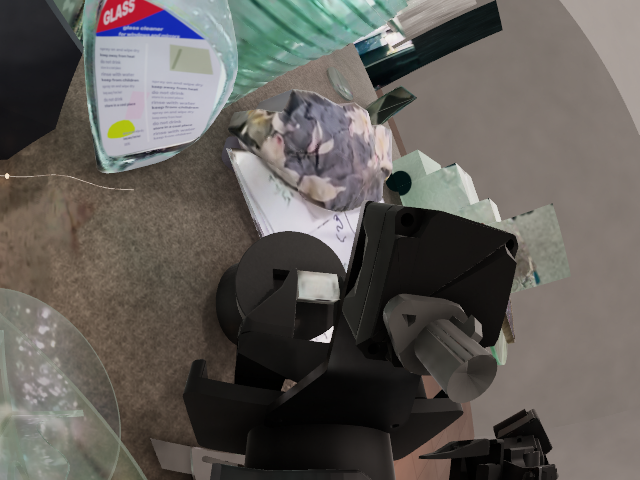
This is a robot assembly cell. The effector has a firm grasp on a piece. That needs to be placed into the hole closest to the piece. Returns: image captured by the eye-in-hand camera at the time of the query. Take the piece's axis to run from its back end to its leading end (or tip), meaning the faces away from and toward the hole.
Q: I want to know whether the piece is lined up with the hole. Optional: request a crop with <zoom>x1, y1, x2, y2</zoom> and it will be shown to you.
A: <zoom>250, 240, 370, 360</zoom>
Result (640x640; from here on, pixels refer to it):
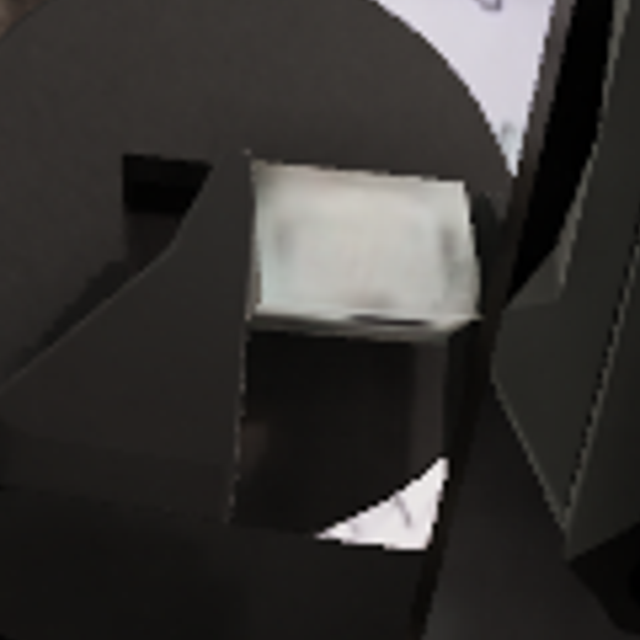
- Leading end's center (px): [339, 273]
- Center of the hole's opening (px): [230, 231]
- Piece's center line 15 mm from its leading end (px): [364, 244]
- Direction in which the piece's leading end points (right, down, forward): [-0.20, 0.37, 0.91]
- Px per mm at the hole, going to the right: 8.0
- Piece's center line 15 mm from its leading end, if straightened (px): [367, 239]
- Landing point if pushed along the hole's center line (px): [327, 287]
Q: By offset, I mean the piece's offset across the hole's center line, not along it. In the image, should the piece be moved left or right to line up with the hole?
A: Left
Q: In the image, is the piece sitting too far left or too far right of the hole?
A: Right
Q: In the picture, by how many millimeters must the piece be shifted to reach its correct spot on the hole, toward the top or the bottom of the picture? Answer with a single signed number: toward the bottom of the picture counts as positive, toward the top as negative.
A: -6 mm
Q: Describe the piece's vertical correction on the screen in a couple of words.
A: Move it up
